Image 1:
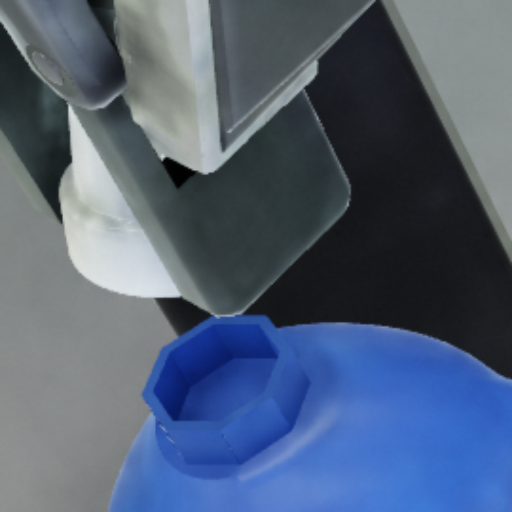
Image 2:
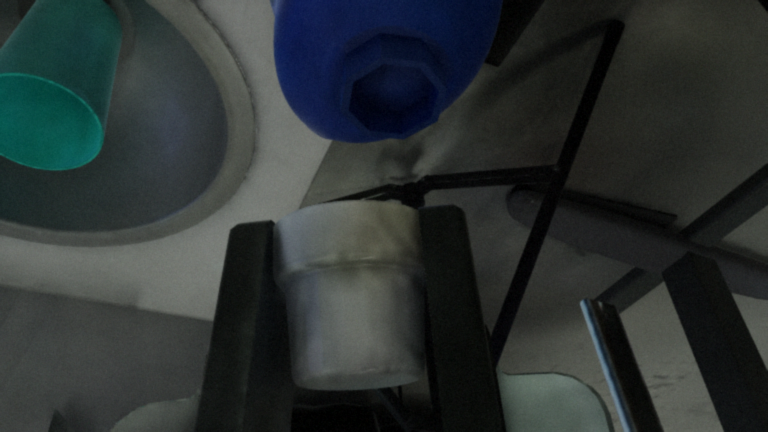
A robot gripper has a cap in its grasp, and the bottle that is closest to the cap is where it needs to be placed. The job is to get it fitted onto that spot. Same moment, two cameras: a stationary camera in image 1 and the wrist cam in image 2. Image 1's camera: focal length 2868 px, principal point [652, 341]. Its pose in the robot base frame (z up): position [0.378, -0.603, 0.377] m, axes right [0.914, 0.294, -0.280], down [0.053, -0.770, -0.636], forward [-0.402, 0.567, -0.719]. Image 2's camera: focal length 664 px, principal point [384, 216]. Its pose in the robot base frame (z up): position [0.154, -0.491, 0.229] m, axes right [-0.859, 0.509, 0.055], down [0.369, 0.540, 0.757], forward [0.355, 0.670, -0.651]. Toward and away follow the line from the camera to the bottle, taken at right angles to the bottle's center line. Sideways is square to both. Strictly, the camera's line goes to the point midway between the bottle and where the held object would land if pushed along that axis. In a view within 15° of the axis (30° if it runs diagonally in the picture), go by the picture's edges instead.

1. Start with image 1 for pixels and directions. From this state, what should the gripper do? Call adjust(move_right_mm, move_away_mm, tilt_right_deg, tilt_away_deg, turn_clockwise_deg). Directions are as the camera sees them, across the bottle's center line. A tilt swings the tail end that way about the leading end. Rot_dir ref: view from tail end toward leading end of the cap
adjust(-4.3, 7.4, -20, -5, 0)
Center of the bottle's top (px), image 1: [215, 371]
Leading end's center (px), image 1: [177, 239]
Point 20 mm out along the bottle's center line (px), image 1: [149, 265]
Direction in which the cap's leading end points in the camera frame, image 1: [0.02, 0.82, 0.57]
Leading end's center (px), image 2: [352, 228]
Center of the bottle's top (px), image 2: [393, 101]
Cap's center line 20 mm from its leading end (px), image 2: [358, 357]
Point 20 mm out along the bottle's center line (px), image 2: [401, 181]
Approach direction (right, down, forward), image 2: [-0.06, -0.76, 0.65]
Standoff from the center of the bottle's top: 2.7 cm
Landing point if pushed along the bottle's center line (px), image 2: [348, 113]
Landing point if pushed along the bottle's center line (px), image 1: [267, 388]
